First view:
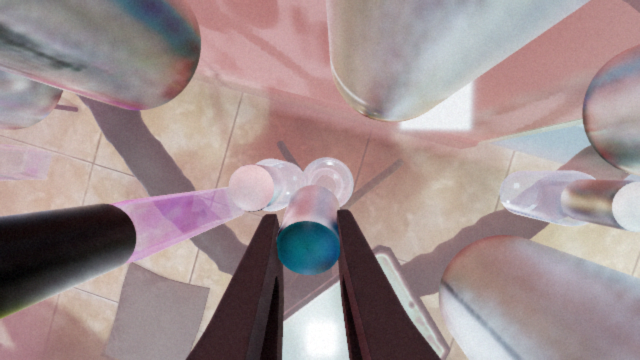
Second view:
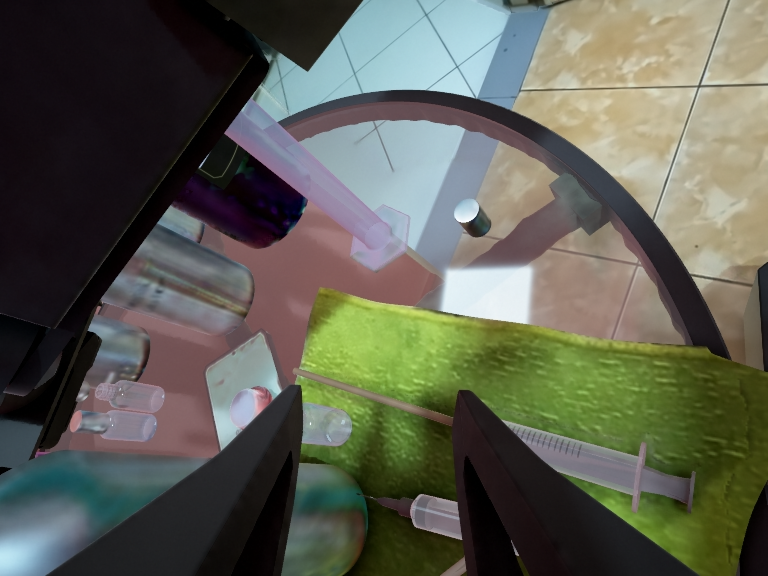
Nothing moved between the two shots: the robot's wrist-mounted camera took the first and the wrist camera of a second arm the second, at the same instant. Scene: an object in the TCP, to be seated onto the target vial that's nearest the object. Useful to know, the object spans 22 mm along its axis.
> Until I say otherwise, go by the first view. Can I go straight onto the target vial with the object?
Not yet. Swing the object's back end 20° toward the top of the picture, pivoting on its leading end. Shift the object 3 mm right and 6 mm toward the top of the picture. Then slide it straight on.
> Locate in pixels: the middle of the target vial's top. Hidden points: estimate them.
(324, 186)
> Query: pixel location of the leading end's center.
(313, 208)
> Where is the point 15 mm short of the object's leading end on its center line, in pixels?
(309, 234)
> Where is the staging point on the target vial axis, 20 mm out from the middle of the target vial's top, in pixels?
(321, 189)
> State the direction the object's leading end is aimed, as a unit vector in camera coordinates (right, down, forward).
[0.05, -0.37, 0.93]
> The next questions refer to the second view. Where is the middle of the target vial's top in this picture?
(99, 390)
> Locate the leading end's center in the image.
(80, 391)
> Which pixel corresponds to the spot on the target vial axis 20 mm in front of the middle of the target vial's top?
(73, 386)
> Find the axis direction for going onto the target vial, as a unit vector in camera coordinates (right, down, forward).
[0.52, 0.33, 0.78]
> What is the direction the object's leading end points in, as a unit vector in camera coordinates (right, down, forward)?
[0.20, 0.33, 0.92]
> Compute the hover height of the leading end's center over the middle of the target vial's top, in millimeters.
17 mm
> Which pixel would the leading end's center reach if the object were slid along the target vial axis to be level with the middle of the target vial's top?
(102, 394)
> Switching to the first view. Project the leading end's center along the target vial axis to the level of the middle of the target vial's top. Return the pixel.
(317, 203)
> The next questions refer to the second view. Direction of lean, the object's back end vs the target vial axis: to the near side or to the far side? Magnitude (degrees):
Near side, 20°
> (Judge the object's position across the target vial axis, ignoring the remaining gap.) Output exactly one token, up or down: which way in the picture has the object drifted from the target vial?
down
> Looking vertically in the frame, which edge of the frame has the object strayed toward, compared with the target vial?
The bottom edge
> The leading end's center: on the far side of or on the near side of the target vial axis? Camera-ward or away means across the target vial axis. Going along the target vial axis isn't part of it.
Near side
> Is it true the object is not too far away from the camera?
Yes
